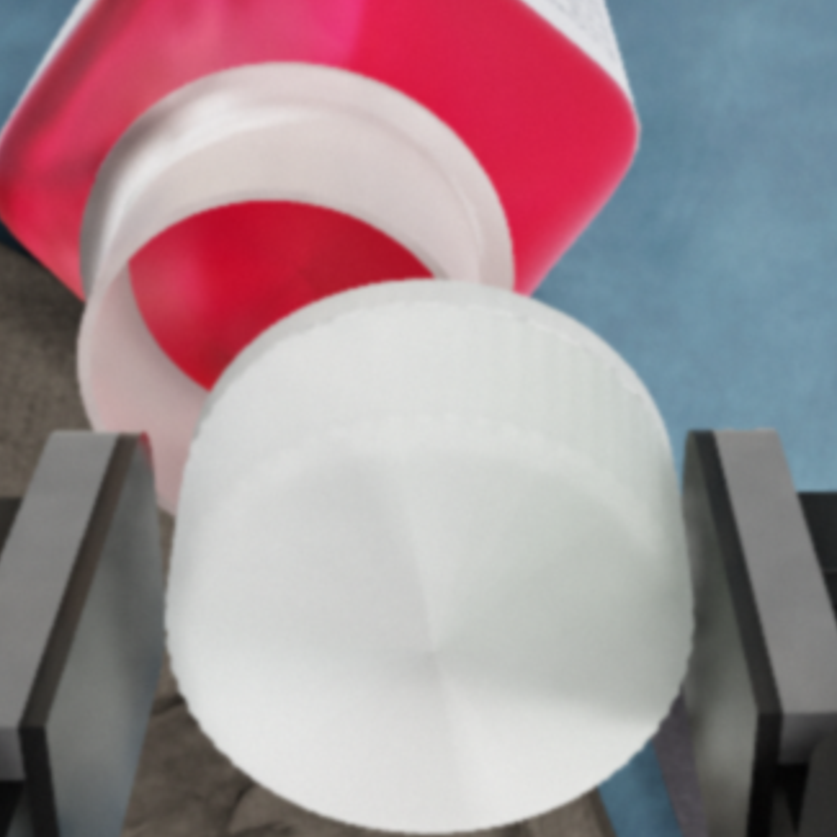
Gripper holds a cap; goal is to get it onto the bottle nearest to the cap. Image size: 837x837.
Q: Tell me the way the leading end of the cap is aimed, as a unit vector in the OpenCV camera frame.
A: [-0.08, -0.50, 0.86]
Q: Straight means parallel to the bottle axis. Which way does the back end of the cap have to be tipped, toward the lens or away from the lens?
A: Toward the lens
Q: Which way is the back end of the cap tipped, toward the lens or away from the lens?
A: Away from the lens
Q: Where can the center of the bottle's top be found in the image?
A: (282, 377)
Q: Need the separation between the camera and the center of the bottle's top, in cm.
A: 15.8 cm
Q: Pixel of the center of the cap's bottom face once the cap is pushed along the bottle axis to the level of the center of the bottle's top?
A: (435, 447)
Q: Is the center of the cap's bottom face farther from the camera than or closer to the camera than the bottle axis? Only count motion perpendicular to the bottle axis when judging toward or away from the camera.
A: Farther
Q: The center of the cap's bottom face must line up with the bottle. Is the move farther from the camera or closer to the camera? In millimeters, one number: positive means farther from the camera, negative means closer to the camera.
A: -5
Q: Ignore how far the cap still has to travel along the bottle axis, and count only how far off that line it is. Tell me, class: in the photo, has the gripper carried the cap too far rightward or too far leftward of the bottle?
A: It has carried it too far rightward.
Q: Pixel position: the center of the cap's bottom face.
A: (434, 492)
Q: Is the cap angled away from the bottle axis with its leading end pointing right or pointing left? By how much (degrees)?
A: Left, 1°
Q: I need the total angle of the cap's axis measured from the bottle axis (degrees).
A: 4°
